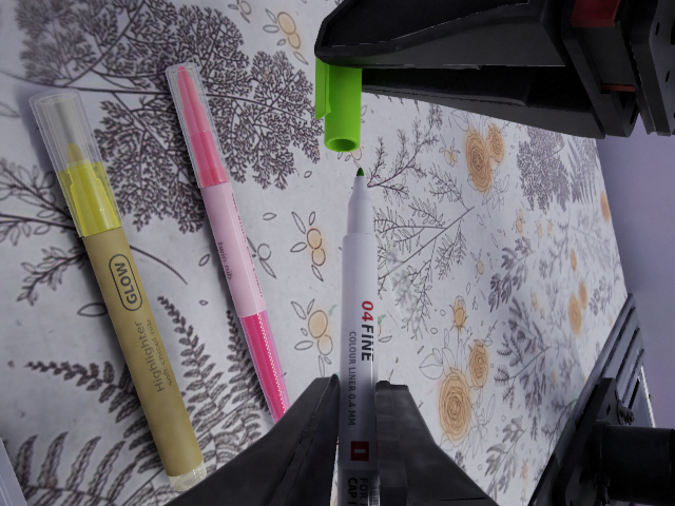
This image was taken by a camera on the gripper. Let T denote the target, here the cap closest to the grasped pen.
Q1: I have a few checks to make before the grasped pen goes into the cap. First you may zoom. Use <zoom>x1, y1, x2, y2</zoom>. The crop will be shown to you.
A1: <zoom>260, 120, 420, 280</zoom>
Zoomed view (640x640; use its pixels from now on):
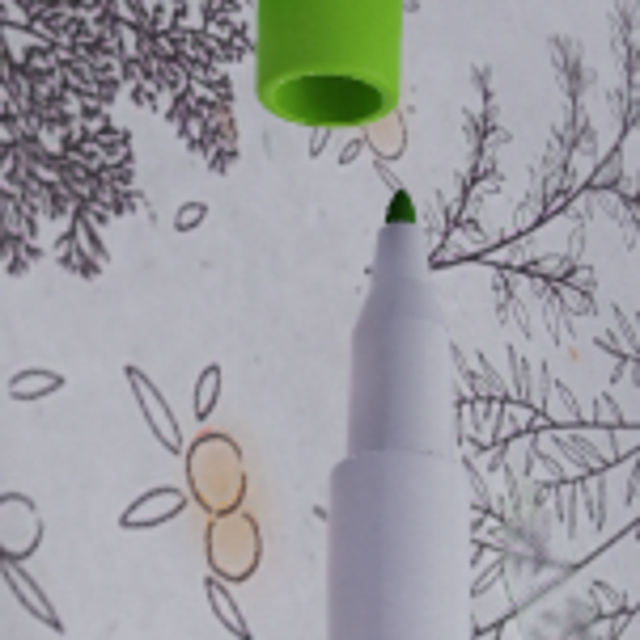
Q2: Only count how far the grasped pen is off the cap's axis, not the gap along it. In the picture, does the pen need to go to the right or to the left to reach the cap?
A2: It needs to go to the left.
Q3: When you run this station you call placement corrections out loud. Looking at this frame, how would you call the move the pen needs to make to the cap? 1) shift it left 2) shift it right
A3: 1
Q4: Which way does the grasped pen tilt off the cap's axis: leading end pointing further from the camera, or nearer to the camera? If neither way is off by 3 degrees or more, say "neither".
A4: further
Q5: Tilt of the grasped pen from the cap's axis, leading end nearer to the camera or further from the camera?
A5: further
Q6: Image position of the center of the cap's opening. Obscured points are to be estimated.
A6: [327, 98]
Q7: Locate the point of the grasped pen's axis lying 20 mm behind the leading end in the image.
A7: [399, 430]
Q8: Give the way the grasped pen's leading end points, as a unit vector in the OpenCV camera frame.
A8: [0.02, -0.93, 0.35]
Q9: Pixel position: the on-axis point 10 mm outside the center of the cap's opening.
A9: [324, 220]
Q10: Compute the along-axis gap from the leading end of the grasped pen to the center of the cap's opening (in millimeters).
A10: 7.4
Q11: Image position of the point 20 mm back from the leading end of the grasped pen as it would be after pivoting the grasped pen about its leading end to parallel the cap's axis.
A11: [396, 442]
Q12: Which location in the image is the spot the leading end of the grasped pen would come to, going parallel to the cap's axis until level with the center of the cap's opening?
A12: [402, 100]
